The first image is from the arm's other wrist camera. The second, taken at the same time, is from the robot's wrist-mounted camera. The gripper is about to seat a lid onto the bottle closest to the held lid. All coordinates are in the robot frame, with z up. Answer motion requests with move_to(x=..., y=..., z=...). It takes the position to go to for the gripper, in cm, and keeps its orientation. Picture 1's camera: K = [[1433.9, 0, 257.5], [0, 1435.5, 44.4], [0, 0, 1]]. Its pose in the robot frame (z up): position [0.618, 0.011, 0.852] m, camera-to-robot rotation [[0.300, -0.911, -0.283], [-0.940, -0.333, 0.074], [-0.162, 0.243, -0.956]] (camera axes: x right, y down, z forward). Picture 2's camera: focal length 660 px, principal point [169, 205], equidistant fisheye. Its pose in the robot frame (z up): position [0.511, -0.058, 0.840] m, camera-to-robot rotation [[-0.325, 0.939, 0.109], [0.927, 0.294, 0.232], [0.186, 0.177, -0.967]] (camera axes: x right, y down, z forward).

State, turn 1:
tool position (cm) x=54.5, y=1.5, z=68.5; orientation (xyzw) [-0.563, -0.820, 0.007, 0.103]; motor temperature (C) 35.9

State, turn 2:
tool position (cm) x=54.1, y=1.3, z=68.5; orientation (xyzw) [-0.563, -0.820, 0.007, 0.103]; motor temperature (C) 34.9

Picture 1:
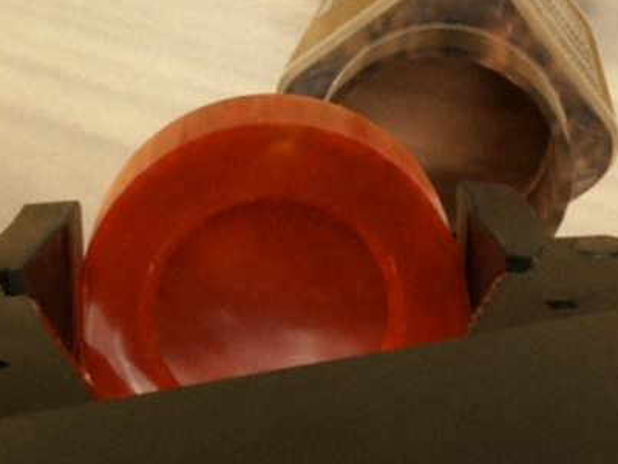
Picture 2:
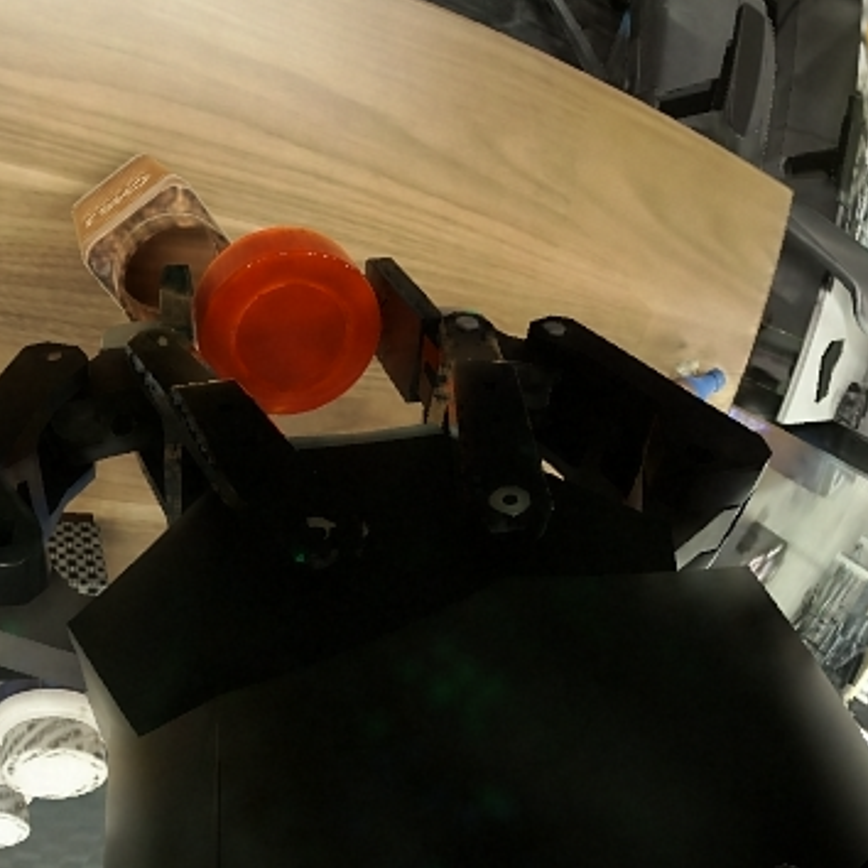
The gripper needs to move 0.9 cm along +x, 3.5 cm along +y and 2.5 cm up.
move_to(x=55.0, y=4.8, z=71.0)
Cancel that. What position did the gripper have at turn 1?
x=54.5, y=1.5, z=68.5
